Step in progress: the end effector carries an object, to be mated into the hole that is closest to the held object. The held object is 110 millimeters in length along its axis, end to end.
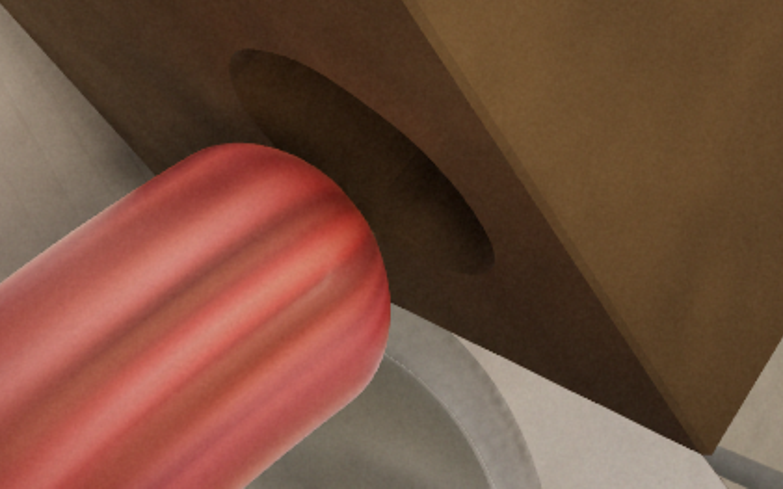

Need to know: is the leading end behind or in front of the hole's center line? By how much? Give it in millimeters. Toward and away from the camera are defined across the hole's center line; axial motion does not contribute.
behind, 1.6 mm
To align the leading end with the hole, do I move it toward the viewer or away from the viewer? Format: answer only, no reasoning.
toward
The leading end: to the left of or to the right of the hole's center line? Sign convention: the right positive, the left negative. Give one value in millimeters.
-0.2
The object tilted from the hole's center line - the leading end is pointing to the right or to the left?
right
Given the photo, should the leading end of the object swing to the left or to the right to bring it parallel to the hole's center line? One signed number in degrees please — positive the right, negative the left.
-4
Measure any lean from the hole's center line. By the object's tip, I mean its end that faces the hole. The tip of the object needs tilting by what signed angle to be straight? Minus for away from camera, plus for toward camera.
+3°
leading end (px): [330, 190]
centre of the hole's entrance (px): [354, 164]
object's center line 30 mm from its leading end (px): [104, 432]
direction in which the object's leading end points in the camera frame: [0.69, -0.65, 0.33]
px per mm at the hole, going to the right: 10.7
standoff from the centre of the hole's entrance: 3.0 mm
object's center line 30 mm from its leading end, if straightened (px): [121, 449]
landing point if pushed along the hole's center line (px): [349, 167]
